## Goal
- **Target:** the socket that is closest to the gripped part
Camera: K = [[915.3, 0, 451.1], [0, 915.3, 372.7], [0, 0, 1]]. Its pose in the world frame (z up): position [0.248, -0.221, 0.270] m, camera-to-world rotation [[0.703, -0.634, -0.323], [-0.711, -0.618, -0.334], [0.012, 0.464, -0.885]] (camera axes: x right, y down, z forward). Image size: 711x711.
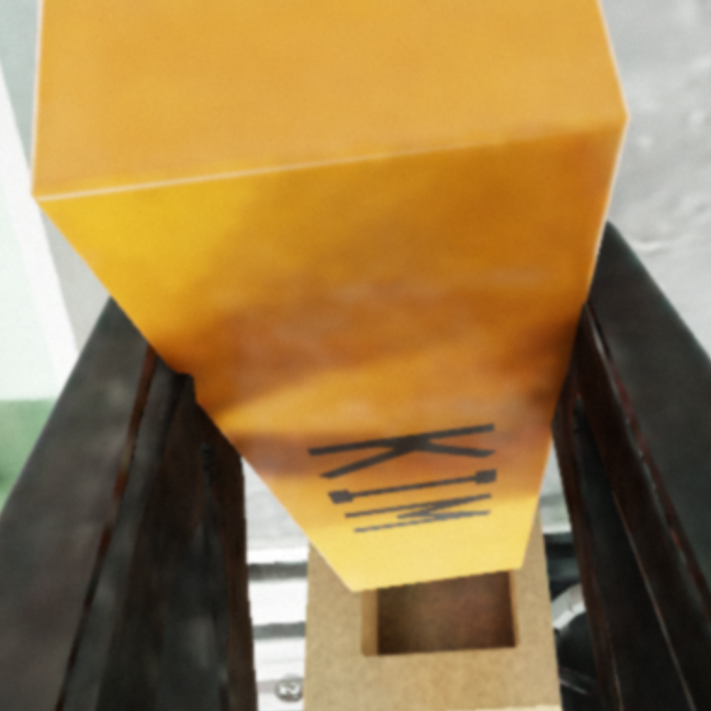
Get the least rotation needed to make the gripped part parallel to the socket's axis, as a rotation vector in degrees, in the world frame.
[-7, 6, 1]
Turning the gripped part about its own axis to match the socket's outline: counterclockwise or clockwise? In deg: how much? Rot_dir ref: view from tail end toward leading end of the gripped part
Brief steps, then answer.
Across its leading end, its midline runs from [334, 437] to [498, 414]
Matched to the socket, that would run from [334, 430] to [499, 420]
So it's rolled about 4° counterclockwise
=> Clockwise, 4 degrees
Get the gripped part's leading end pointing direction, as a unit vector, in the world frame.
[-0.52, -0.56, -0.64]
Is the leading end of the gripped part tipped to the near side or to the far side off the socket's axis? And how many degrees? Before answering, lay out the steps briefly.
Leading end at [417, 425]
50 mm back along its center line: [393, 301]
If it were straight, that would be at [387, 248]
The difference has a component of 49.4 px to the near side
At about 5.93 px/mm, that's 49.4 / 5.93 = 8.3 mm
Its tail end leans asin(8.3 / 50) = 10° that way, so its leading end points to the far side
=> Far side, 10 degrees
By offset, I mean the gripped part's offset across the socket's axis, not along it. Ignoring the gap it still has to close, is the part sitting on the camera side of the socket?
No
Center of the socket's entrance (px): [434, 517]
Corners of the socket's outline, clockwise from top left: [361, 406], [498, 396], [520, 647], [361, 657]
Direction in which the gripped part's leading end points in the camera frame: [0.03, 0.38, 0.92]
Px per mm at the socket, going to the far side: 4.3
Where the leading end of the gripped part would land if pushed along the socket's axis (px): [431, 510]
